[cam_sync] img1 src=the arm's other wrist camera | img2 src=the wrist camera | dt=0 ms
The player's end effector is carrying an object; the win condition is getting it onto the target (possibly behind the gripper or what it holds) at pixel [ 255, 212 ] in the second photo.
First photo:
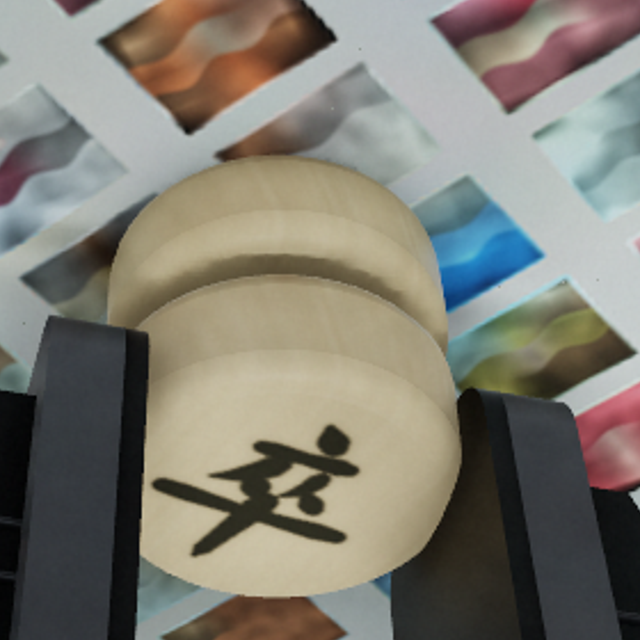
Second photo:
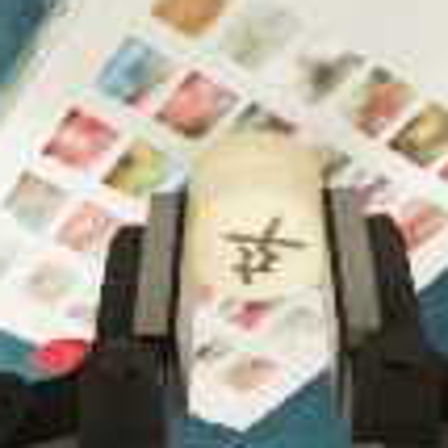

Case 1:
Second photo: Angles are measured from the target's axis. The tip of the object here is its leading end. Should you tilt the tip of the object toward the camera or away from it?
toward
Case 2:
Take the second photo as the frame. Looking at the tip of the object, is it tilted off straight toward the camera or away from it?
Away
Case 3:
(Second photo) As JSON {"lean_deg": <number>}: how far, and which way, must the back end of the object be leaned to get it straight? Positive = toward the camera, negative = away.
{"lean_deg": -5}
